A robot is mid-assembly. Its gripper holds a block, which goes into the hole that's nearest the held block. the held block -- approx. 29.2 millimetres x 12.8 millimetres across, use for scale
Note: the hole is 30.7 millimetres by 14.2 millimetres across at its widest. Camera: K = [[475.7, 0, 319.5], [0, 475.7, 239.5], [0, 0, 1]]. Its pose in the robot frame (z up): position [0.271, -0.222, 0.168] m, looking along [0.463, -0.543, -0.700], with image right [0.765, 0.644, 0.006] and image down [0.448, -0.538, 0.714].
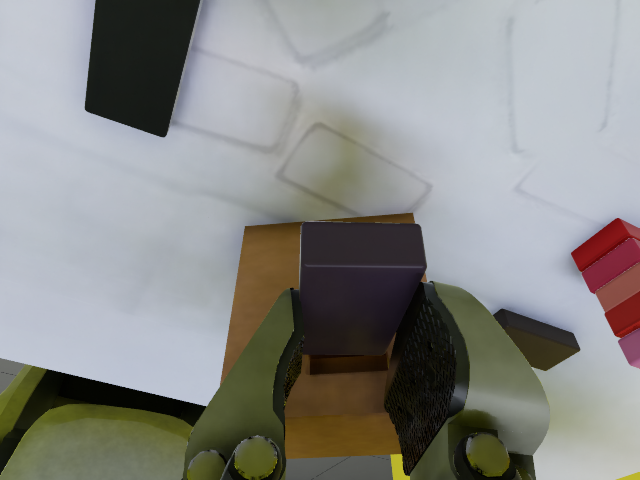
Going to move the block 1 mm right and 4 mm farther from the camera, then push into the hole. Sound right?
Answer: Not yet. Tilt the block's tail end 8° left and 12° farther from the camera, pivoting on its leading end. Then make that move, and push it straight in.
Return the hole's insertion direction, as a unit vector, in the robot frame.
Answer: [0.72, -0.69, 0.00]
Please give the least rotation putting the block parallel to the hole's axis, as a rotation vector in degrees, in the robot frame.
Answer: [-8, -8, 9]
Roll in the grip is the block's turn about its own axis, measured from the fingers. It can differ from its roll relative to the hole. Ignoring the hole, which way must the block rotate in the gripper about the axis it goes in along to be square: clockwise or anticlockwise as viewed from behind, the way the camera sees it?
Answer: clockwise
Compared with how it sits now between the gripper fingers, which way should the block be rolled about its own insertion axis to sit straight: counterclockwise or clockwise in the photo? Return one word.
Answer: clockwise
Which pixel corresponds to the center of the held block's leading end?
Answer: [340, 337]
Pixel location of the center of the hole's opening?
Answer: [346, 355]
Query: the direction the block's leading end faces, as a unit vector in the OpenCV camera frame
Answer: [-0.05, 0.54, 0.84]
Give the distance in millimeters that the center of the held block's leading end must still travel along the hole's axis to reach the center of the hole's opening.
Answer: 18 mm
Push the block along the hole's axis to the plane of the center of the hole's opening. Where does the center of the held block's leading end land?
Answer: [344, 364]
